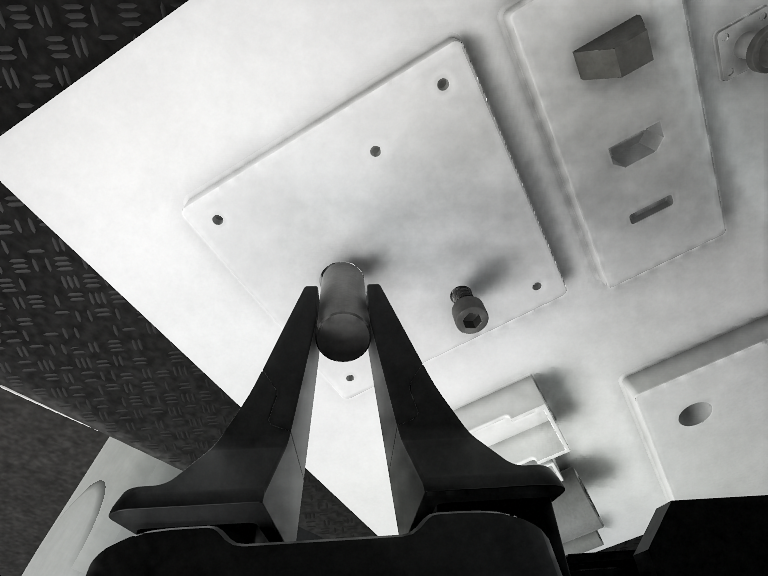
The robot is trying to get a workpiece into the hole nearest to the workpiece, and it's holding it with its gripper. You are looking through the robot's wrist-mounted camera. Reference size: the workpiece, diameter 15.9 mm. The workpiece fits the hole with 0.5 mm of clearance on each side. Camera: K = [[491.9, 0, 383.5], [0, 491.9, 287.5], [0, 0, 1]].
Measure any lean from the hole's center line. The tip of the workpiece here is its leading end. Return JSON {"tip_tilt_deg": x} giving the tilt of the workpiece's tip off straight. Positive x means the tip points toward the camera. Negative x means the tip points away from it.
{"tip_tilt_deg": -12}
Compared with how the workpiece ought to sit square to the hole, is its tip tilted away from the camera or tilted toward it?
Away from the camera
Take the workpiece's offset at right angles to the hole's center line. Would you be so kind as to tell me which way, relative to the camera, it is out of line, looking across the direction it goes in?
Toward the camera
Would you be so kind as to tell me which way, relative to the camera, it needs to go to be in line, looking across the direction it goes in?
Away from the camera
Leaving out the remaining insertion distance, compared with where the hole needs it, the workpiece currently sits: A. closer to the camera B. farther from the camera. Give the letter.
A
